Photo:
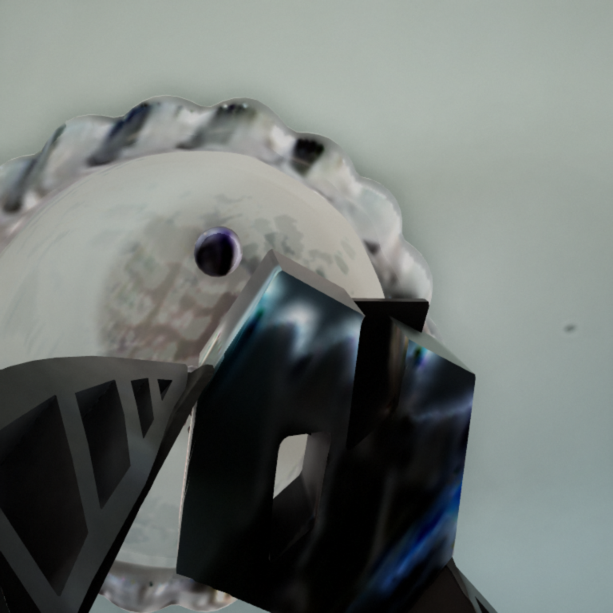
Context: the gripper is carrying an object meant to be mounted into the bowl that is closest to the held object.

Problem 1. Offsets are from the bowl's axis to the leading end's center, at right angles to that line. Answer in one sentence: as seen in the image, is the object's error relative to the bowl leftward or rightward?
Its error is rightward.

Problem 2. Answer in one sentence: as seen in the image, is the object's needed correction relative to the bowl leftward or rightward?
Its needed correction is leftward.

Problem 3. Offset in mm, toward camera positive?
-10.6 mm

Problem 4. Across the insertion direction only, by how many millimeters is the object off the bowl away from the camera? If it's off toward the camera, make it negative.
+10.6 mm

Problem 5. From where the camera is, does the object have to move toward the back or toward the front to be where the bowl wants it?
front
